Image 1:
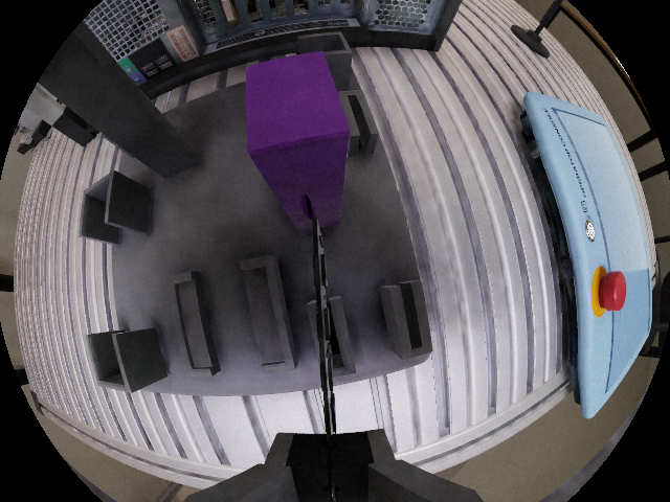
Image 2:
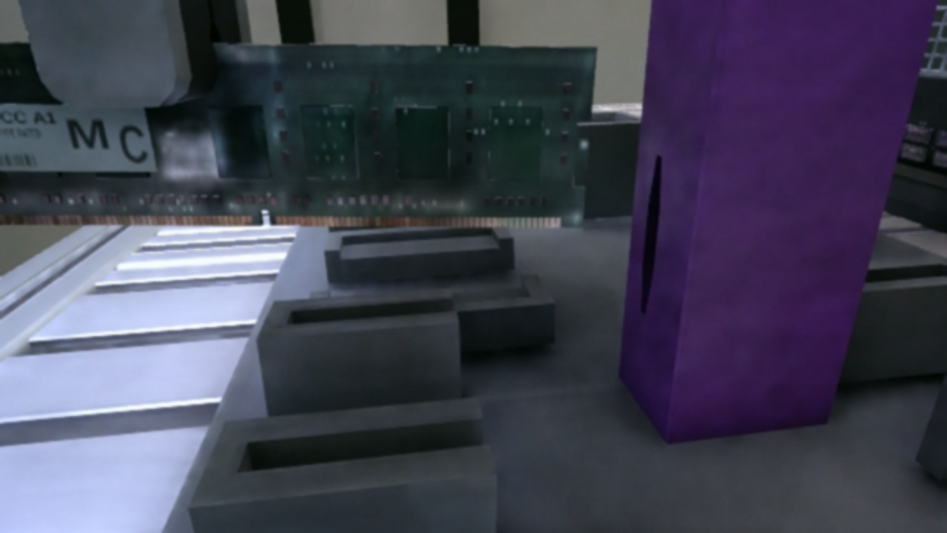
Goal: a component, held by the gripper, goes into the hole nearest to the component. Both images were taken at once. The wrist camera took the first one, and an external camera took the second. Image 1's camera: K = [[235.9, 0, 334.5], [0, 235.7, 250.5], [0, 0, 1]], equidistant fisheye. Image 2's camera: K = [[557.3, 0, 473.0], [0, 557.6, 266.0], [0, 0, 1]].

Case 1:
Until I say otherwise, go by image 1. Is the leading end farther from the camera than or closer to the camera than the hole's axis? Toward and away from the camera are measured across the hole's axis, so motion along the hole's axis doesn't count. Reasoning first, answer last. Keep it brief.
Image 1: leading end at (318, 231), hole at (308, 209)
Image 2: leading end at (588, 142), hole at (650, 238)
Let g be the gap along the axis, d the offset away from image 1's camera, and s the offset to the right in image 1
s ≈ 2.0 mm
In image 1 it looks 7.0 mm out along the axis: 0.95 g + 0.32 d = 7.0
In image 2 it looks -16.6 mm across the axis (down is positive): 0.92 d + 0.39 s = -16.6
Solving: g = 13.7 mm, d = -18.9 mm
=> closer
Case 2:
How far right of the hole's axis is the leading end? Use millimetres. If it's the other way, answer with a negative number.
2.0
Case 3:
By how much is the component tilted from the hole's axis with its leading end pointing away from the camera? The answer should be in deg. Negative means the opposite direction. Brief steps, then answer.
Leading end at (318, 231)
50 mm back along its center line: (330, 394)
If it were straight, that would be at (352, 389)
The difference has a component of 1.7 px closer to the camera
At about 1.37 px/mm, that's 1.7 / 1.37 = 1.2 mm
Its tail end leans asin(1.2 / 50) = 1° that way, so its leading end points farther from the camera
=> 1
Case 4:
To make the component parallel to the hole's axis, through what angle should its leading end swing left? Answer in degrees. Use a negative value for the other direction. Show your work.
Leading end at (318, 231)
50 mm back along its center line: (330, 394)
If it were straight, that would be at (352, 389)
The difference has a component of 22.3 px left
At about 3.29 px/mm, that's 22.3 / 3.29 = 6.8 mm
Its tail end leans asin(6.8 / 50) = 8° that way, so its leading end points right
=> 8
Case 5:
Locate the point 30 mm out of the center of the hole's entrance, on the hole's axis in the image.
(323, 285)
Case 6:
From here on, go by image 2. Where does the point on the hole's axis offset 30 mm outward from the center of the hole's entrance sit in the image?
(490, 250)
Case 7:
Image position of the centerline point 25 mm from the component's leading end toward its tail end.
(436, 141)
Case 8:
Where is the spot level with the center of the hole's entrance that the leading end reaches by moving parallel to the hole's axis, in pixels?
(668, 137)
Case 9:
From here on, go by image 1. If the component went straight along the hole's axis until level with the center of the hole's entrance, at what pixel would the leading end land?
(310, 189)
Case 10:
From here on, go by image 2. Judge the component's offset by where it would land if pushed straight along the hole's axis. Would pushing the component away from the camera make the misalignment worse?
No
